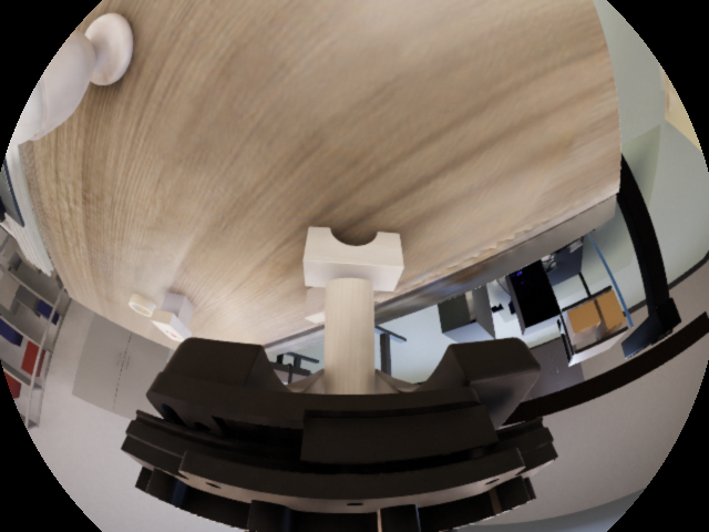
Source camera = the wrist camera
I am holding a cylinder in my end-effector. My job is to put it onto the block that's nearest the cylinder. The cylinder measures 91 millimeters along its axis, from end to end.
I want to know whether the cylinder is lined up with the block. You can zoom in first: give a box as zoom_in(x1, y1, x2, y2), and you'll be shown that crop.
zoom_in(270, 220, 450, 400)
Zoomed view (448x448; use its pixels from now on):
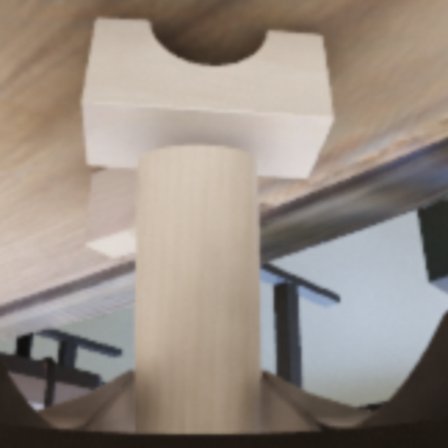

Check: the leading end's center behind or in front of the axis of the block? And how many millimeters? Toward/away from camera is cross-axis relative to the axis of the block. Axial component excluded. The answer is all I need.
0 mm

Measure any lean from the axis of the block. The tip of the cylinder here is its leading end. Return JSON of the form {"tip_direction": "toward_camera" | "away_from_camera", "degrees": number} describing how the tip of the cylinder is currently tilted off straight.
{"tip_direction": "toward_camera", "degrees": 17}

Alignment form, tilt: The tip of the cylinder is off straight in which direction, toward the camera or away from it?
The tip is off straight by 17° toward the camera.

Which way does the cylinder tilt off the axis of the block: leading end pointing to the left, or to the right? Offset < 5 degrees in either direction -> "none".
none

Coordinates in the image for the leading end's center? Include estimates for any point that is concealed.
[197, 161]

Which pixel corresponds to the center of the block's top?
[204, 144]

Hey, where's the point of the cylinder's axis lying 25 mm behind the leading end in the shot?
[197, 260]

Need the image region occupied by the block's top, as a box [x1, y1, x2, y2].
[79, 102, 336, 180]

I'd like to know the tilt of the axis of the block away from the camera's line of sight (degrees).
57

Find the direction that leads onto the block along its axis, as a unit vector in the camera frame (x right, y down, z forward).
[0.01, -0.81, 0.59]

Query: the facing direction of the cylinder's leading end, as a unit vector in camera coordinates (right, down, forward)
[0.00, -0.94, 0.34]

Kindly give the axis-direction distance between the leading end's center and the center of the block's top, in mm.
5

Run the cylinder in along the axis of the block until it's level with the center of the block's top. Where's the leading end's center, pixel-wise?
[197, 144]

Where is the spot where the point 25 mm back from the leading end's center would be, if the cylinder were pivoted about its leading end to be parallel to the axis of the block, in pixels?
[195, 252]
